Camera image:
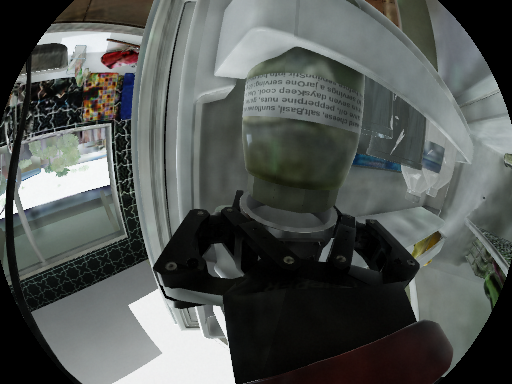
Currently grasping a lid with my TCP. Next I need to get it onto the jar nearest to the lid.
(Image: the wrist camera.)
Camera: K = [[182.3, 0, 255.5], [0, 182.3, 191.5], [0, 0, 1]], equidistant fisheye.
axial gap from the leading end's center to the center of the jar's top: 6.2 mm
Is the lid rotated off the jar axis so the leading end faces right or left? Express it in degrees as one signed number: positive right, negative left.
0
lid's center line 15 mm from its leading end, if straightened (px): (286, 221)
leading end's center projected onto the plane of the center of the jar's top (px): (291, 196)
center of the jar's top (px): (291, 193)
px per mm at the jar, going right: 1.3
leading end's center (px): (289, 203)
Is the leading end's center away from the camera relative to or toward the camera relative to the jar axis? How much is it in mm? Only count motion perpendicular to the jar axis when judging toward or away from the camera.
Hard to tell from this view: probably between 13.0 mm toward and 3.0 mm toward. A closer look or another angle would help.
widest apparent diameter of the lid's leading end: 100 px
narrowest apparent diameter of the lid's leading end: 43 px
